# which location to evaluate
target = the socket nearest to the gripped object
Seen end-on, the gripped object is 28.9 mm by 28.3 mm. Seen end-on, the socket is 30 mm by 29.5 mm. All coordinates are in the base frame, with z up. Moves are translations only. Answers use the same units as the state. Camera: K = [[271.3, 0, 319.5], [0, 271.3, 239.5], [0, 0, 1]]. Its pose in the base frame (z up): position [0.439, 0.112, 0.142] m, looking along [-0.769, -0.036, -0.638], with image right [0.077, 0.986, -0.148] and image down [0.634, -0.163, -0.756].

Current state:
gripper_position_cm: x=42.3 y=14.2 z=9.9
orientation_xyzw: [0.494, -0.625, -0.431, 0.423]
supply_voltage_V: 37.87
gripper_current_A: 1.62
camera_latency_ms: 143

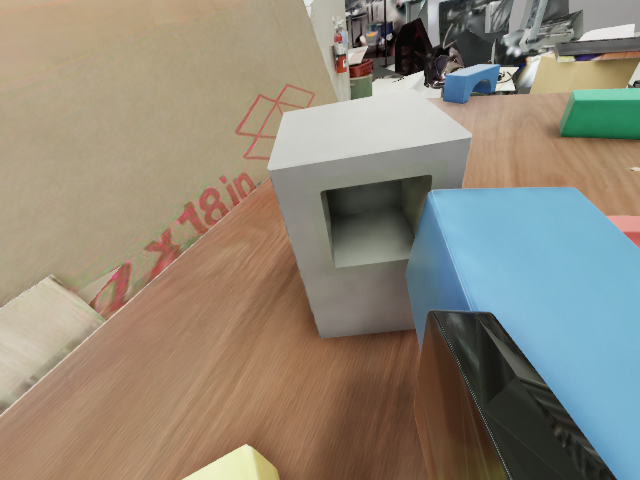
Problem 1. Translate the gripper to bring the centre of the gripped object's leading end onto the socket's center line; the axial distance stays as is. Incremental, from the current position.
x=-0.1 y=-2.0 z=-0.6
